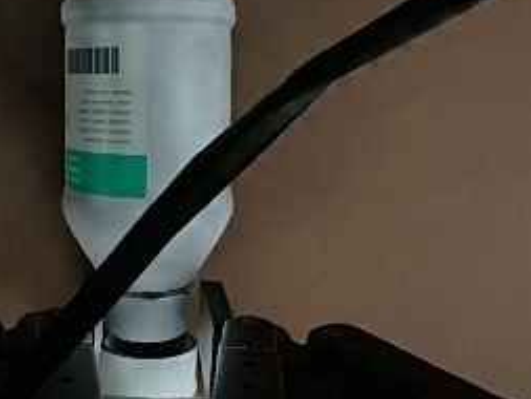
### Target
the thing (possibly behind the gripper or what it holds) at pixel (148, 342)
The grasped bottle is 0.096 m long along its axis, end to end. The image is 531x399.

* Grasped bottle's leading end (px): (146, 327)
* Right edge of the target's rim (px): (190, 342)
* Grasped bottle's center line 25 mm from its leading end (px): (147, 247)
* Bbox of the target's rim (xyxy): [105, 329, 190, 356]
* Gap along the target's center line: 0.0057 m
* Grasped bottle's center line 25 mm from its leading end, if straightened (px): (146, 245)
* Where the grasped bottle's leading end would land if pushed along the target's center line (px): (146, 345)
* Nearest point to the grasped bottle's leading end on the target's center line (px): (148, 324)
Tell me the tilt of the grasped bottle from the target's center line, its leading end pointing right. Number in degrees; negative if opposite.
0
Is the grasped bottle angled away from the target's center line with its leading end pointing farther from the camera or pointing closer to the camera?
Farther
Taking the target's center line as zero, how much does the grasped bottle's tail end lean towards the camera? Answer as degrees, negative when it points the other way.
5
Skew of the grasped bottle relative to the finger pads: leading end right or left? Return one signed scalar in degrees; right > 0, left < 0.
3
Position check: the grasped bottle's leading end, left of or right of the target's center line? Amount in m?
0.0005 m left
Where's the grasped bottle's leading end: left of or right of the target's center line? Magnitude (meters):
0.0005 m left
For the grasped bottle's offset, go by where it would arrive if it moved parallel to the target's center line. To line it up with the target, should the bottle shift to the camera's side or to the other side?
the other side
